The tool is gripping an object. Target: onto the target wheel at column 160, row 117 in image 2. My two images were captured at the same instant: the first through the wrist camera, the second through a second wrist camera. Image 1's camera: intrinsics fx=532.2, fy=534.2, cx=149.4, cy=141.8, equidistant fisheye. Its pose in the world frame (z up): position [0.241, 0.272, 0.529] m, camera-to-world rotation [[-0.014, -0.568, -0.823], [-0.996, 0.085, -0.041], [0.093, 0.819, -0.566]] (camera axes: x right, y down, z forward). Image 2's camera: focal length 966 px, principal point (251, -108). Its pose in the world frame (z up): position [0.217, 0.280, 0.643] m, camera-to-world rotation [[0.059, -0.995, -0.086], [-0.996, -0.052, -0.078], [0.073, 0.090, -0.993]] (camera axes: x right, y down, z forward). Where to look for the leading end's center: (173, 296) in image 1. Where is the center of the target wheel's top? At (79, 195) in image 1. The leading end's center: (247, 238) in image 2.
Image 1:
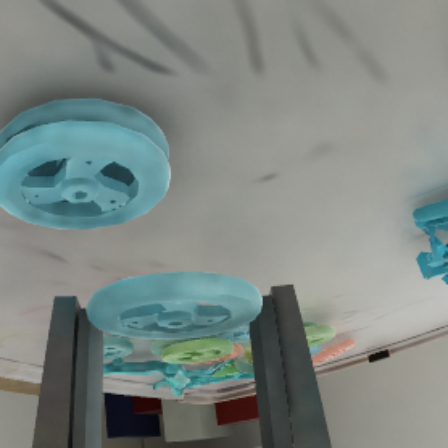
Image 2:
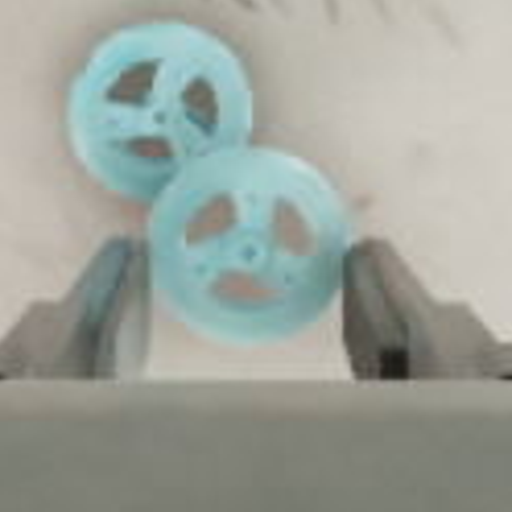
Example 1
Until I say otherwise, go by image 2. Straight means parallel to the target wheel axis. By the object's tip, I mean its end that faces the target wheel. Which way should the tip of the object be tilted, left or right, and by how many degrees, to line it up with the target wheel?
Left, 4 degrees

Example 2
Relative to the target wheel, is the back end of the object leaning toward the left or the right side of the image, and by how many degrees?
Toward the left side, 4 degrees
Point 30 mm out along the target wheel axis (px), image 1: (87, 377)

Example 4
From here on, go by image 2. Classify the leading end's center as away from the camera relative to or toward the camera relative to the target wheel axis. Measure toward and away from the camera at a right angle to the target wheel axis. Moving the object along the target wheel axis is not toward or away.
Away

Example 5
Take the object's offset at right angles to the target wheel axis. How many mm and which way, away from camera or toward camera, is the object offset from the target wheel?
15.3 mm away from the camera.

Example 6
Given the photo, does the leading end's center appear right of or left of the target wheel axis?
Right

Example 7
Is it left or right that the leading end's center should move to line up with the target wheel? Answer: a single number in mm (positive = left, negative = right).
12.7
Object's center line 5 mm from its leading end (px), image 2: (247, 253)
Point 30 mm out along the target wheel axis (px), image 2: (155, 189)
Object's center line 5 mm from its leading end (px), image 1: (175, 323)
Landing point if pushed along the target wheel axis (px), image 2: (241, 200)
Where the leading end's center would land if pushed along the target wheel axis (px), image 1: (165, 224)

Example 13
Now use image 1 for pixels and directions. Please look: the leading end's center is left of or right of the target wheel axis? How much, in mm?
Right, 14.6 mm

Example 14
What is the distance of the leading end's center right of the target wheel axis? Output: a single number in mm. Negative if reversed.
14.6

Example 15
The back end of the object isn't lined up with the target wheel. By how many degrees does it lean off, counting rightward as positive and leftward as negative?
-4°
